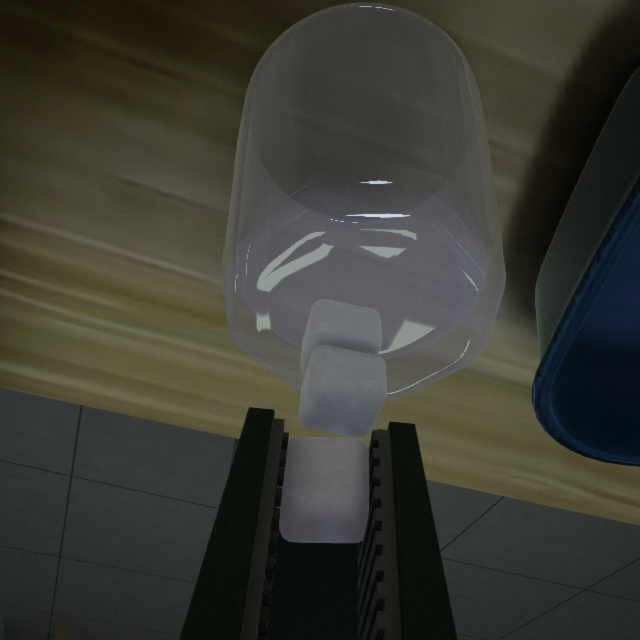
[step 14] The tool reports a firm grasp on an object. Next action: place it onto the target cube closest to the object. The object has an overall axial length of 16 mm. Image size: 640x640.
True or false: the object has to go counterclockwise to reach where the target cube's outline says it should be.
False.
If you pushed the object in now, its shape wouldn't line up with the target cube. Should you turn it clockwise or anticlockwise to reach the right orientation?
Turn it clockwise.
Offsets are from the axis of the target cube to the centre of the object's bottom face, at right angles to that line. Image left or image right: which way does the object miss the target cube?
Image left
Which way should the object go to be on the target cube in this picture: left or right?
right
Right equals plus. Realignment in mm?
2.6 mm
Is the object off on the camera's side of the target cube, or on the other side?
the camera's side
